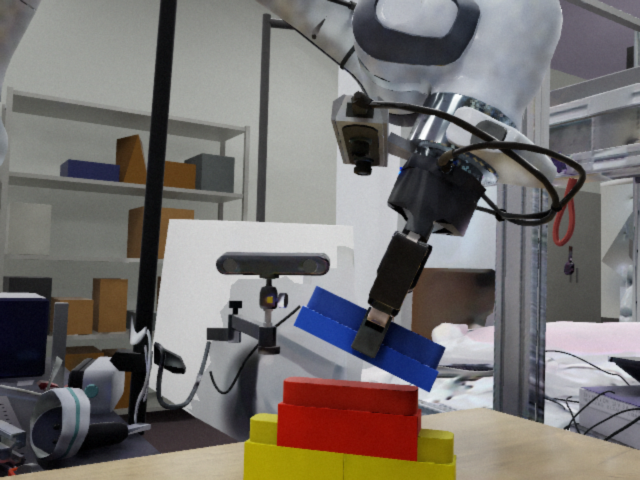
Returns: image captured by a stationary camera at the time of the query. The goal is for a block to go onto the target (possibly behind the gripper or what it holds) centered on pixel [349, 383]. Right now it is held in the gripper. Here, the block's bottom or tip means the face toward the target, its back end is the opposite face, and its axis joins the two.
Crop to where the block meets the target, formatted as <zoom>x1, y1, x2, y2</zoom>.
<zoom>270, 190, 550, 470</zoom>
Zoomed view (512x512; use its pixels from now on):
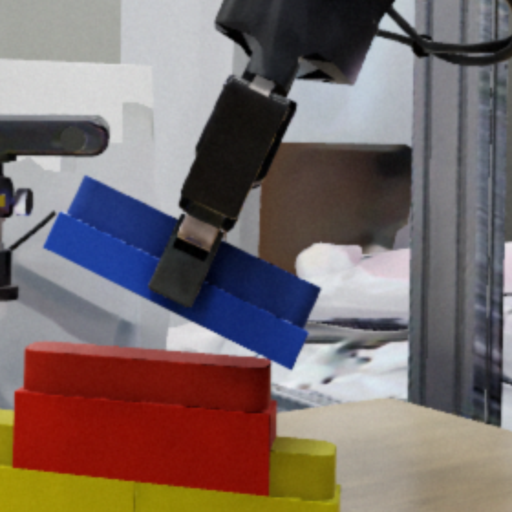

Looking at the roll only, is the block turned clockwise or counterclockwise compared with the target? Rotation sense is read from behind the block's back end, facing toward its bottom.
counterclockwise

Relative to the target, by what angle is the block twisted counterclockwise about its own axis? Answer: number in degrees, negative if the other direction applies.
8
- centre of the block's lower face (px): x=166, y=305
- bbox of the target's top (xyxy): [27, 341, 271, 367]
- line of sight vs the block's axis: 86°
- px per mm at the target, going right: 2.0

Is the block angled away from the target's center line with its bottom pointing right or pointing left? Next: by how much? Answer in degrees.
24° left

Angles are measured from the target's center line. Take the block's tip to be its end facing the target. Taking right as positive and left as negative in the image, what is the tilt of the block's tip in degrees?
-24°

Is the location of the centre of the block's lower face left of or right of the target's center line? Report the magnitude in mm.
9.3 mm right
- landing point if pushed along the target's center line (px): x=164, y=364

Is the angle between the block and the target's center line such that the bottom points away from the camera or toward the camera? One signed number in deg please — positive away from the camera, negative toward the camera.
-3

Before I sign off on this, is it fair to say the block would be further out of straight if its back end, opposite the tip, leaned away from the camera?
Yes
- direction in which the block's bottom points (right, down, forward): [-0.43, 0.90, -0.07]

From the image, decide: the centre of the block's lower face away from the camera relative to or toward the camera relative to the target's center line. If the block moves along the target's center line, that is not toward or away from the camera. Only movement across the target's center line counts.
toward
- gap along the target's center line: 27.7 mm
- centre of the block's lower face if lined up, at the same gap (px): x=147, y=297
